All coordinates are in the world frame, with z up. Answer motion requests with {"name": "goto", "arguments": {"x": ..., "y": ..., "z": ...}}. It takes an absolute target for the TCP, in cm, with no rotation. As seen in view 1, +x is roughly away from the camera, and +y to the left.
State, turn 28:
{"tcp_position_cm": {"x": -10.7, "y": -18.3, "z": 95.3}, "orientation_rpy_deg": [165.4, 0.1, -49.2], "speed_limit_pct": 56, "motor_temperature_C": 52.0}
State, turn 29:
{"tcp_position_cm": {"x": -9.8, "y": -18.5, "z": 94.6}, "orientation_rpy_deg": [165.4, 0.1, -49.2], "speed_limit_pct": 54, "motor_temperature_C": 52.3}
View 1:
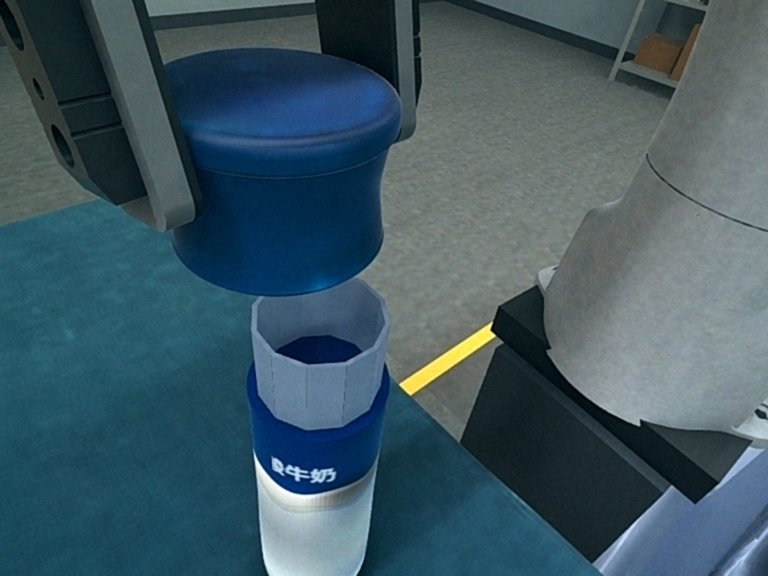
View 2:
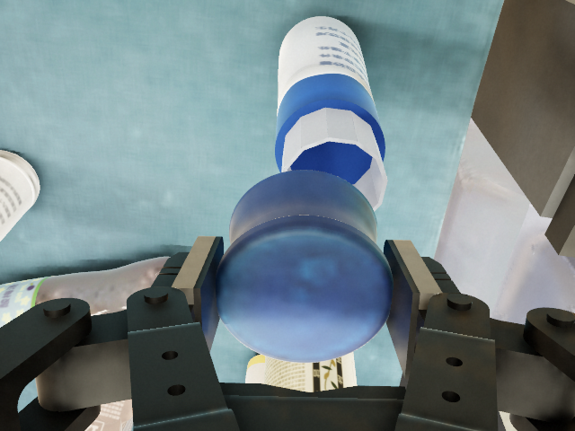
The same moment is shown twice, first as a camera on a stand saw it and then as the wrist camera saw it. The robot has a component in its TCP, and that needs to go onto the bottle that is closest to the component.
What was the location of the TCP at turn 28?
{"x": -10.7, "y": -18.3, "z": 95.3}
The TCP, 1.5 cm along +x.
{"name": "goto", "arguments": {"x": -8.3, "y": -18.5, "z": 94.6}}
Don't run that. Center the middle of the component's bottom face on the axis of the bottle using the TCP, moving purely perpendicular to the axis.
{"name": "goto", "arguments": {"x": -9.2, "y": -19.5, "z": 94.6}}
